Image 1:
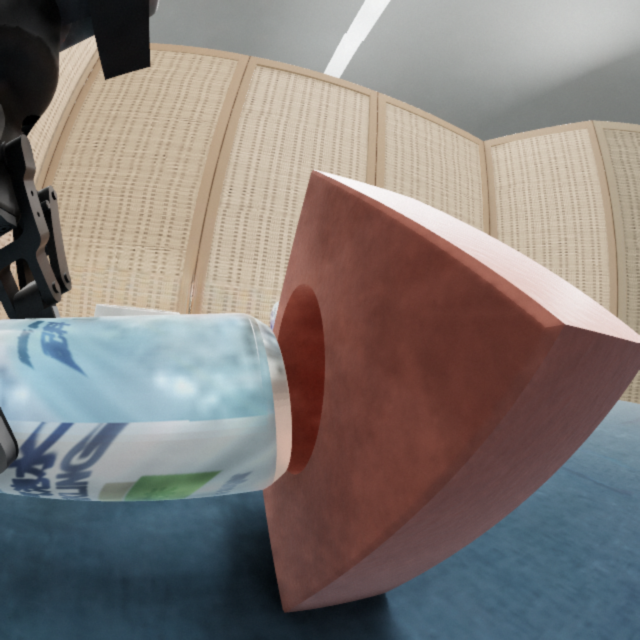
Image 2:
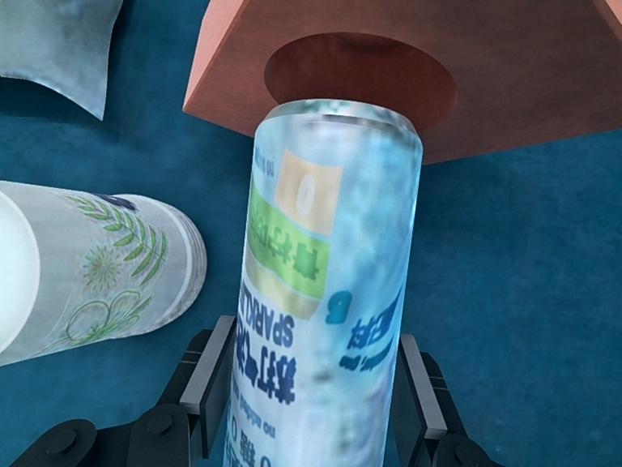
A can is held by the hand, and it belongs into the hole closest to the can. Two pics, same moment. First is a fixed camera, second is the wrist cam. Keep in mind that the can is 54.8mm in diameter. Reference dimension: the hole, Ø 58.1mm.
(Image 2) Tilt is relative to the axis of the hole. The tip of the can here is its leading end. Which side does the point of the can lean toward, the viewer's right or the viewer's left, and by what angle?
The viewer's left, 4°
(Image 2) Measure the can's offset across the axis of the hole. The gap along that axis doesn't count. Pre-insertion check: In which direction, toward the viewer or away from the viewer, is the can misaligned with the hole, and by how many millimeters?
Away from the viewer, 7.9 mm
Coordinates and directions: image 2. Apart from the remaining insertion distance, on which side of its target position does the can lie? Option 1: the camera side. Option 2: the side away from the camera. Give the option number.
2
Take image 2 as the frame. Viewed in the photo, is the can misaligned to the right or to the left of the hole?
Left
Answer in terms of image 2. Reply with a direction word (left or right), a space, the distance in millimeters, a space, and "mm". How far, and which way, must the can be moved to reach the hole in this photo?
right 3.7 mm
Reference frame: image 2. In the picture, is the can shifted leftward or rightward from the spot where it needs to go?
It's shifted leftward.
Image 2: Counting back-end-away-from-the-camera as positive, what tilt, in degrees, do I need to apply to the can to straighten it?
-8 degrees
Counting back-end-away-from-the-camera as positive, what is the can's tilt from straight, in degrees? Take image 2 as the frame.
8 degrees
